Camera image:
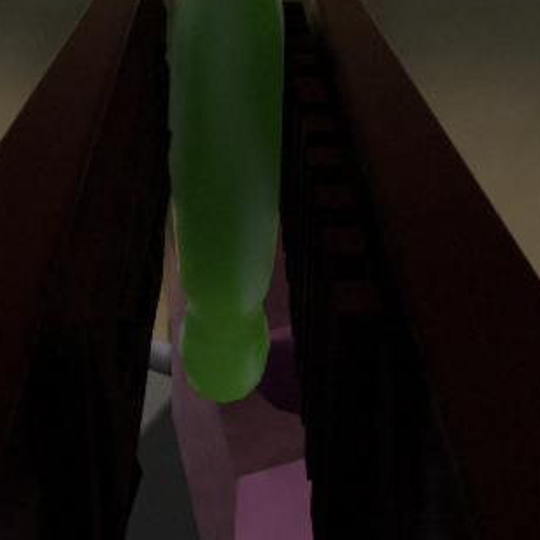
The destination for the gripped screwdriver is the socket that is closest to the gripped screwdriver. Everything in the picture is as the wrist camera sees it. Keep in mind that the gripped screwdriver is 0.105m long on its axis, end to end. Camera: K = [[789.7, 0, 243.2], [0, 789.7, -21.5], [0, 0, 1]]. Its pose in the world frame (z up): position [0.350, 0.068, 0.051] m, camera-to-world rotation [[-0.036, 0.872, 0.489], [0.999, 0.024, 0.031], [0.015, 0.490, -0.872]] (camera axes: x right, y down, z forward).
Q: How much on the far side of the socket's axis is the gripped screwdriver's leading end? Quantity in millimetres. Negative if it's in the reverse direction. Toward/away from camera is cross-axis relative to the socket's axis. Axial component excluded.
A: -8.1

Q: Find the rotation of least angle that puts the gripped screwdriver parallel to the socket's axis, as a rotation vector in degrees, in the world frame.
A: [0, 0, -1]

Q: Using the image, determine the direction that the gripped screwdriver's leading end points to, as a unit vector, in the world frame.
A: [1.00, 0.01, 0.01]

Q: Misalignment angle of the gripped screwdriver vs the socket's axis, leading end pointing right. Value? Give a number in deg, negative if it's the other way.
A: 1

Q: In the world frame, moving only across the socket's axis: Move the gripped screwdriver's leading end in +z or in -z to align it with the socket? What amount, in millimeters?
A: -z, 7.1 mm

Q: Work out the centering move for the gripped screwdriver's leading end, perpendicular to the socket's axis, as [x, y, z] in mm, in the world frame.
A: [0.0, 9.9, -7.1]
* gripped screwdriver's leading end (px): x=224, y=368
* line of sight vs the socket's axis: 35°
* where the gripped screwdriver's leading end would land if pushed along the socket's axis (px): x=222, y=420
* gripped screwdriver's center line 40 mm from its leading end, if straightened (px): x=234, y=89
